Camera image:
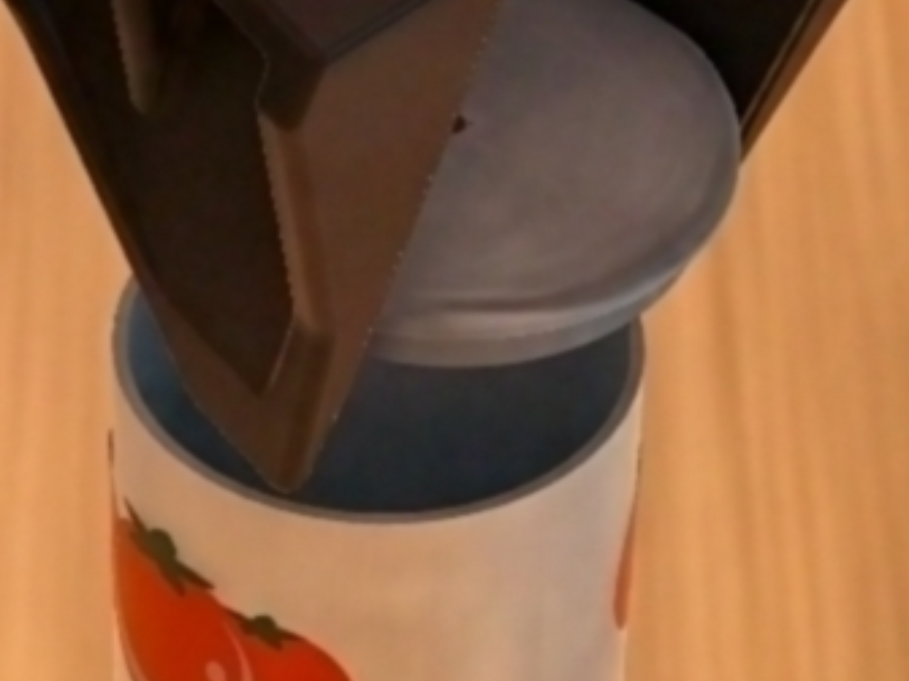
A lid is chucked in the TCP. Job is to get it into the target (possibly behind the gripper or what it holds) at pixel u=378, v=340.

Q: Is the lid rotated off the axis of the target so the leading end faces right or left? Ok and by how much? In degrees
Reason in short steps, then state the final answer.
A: Leading end at [449, 197]
10 mm back along its center line: [452, 101]
If it were straight, that would be at [452, 101]
The difference has a component of 0.5 px left
At about 12.61 px/mm, that's 0.5 / 12.61 = 0.0 mm
Its rear end leans asin(0.0 / 10) = 0° that way
Final answer: 0°

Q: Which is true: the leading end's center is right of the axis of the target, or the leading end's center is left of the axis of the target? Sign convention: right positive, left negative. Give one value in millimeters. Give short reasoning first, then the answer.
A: Leading end at [449, 197], target at [378, 340]
Gap along the axis ≈ 20.5 mm
Pushed straight in, it lands at [441, 385]
Its miss has a component of 64.7 px right
Scale that way ≈ 12.09 px/mm
Offset = 64.7 / 12.09 = 5.4 mm
Final answer: +5.4

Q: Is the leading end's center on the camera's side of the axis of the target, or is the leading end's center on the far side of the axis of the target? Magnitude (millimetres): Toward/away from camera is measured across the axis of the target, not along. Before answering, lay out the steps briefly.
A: Leading end at [449, 197], target at [378, 340]
Gap along the axis ≈ 20.5 mm
Pushed straight in, it lands at [441, 385]
Its miss has a component of 43.0 px towards the camera
Scale that way ≈ 8.1 px/mm
Offset = 43.0 / 8.1 = 5.3 mm
Final answer: Camera's side, 5.3 mm

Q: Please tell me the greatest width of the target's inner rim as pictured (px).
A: 505 px

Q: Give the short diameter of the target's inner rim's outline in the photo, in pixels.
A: 335 px

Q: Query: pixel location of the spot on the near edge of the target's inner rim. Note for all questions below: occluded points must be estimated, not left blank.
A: [371, 515]

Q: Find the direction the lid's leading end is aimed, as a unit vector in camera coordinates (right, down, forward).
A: [-0.01, 0.73, 0.68]

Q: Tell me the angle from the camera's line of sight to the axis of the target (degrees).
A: 48°
